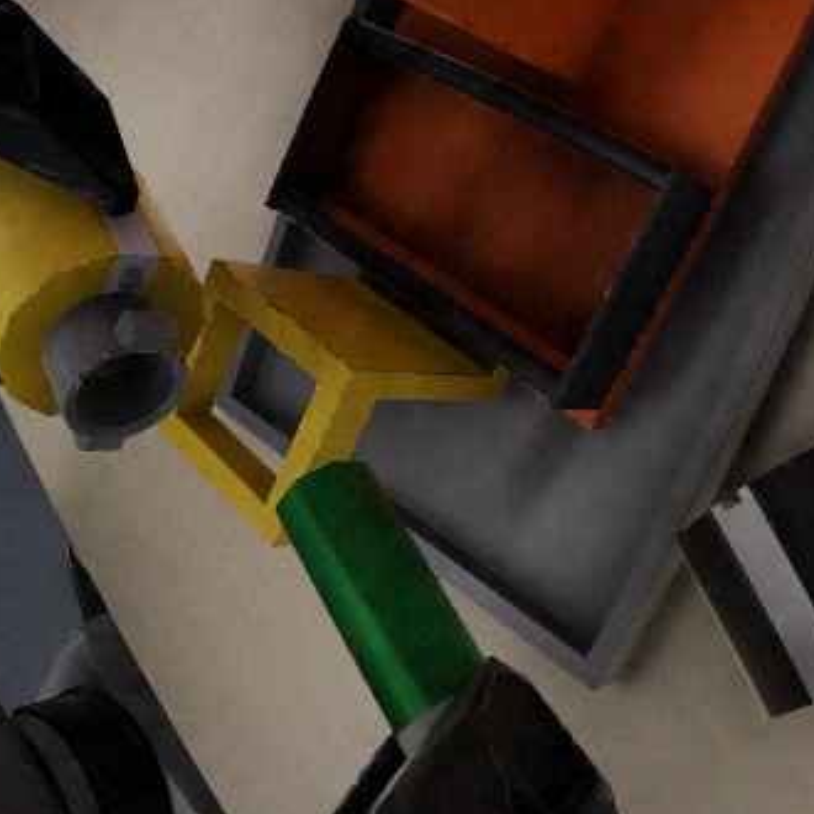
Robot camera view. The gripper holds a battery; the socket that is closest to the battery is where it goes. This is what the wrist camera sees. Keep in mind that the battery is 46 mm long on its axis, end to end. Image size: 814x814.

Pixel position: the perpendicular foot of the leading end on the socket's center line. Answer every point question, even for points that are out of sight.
[192, 539]
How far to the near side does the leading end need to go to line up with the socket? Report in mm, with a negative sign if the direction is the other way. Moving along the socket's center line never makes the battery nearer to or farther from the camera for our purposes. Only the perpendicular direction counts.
4
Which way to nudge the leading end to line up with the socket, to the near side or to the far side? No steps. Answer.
near side
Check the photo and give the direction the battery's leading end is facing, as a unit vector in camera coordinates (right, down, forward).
[-0.46, -0.76, 0.45]
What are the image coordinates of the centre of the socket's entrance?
[126, 396]
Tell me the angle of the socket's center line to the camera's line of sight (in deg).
51.2
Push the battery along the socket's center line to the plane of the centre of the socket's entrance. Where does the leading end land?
[245, 355]
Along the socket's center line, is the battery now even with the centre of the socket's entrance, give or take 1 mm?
no
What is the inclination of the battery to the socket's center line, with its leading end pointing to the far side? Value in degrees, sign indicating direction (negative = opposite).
0.2
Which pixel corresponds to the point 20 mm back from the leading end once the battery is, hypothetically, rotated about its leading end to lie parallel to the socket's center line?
[389, 608]
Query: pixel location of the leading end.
[321, 490]
